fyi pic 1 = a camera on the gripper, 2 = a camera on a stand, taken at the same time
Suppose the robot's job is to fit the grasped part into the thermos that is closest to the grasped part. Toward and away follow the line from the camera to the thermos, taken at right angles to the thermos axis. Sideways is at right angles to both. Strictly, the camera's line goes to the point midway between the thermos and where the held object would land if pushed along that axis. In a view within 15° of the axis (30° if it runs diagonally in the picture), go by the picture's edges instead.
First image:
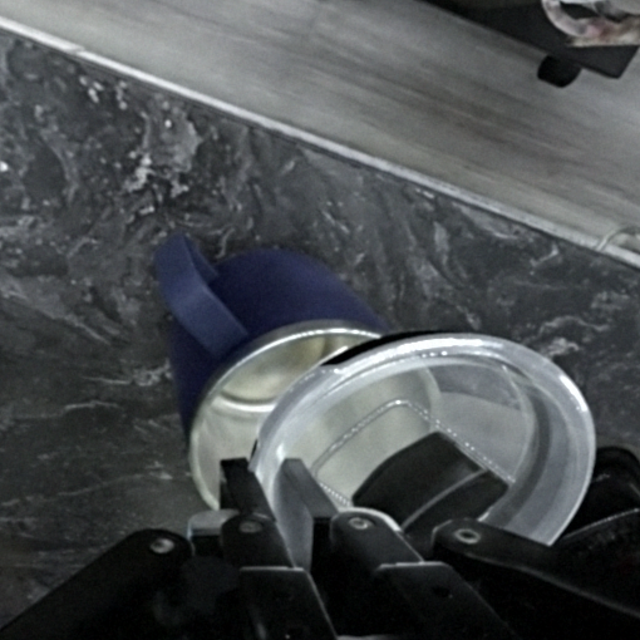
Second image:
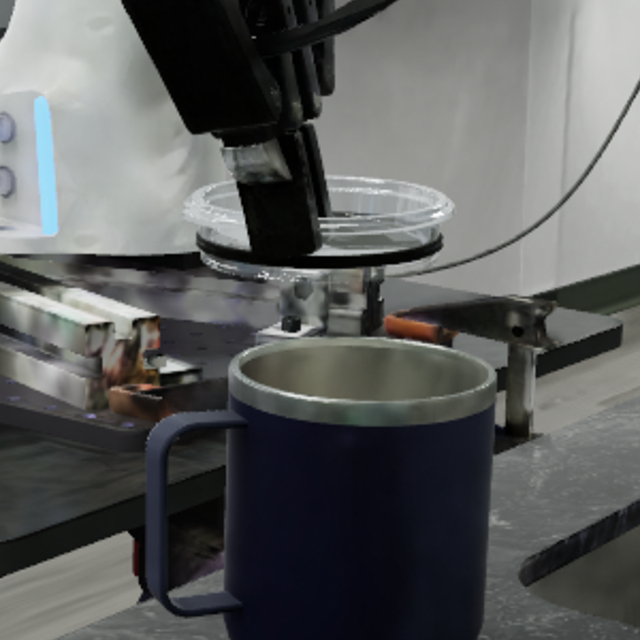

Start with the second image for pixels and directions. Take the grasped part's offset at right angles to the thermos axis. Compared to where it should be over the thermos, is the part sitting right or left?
left
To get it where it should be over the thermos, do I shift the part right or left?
right
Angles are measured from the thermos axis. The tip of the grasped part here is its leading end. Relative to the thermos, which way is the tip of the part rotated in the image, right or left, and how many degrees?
Right, 1.9 degrees
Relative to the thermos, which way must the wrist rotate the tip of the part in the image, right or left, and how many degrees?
Left, 1.9 degrees
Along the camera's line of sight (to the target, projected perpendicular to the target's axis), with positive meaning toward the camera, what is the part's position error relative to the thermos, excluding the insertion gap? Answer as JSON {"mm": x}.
{"mm": -13.1}
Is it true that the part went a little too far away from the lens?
Yes
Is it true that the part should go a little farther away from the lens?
No
